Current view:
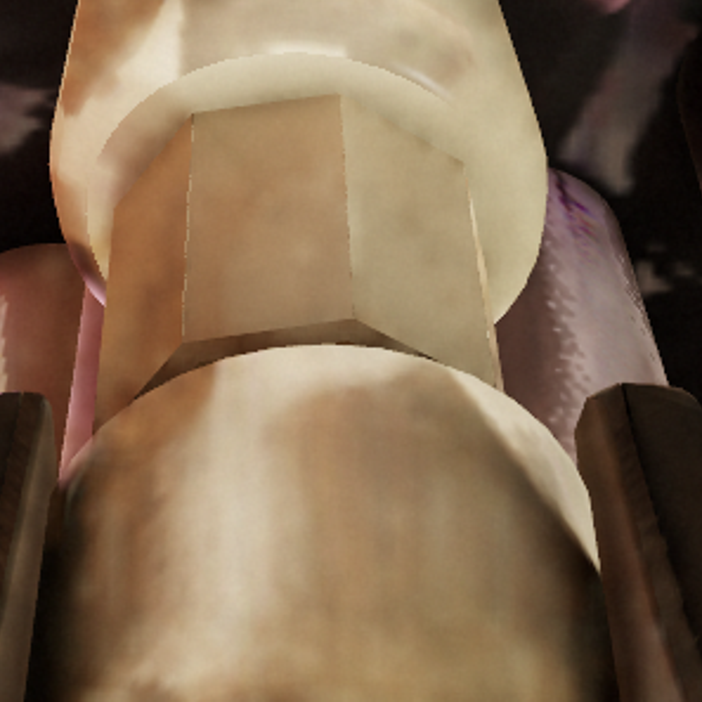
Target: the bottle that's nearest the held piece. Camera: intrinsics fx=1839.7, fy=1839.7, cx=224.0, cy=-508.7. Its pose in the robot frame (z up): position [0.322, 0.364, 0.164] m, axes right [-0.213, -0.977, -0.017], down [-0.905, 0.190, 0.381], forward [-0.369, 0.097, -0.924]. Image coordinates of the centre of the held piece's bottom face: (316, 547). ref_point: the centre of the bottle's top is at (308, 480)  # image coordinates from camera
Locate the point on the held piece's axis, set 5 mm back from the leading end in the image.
(318, 639)
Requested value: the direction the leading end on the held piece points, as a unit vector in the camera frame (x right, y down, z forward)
[0.02, -0.32, 0.95]
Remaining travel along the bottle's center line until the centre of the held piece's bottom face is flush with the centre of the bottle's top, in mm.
3.8 mm
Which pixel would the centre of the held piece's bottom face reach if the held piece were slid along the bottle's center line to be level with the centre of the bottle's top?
(314, 481)
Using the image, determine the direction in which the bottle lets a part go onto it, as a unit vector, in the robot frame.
[0.00, 0.00, -1.00]
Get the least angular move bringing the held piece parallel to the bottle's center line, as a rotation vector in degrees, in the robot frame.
[-1, -4, 0]
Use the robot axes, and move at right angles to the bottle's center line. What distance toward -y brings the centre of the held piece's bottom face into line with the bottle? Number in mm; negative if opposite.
-0.3
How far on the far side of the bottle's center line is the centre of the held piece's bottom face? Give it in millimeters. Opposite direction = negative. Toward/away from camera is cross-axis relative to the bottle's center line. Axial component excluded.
0.1
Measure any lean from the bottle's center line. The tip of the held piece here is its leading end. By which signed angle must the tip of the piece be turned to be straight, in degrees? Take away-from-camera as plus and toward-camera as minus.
-4°
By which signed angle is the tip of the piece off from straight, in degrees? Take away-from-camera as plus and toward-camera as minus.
+4°
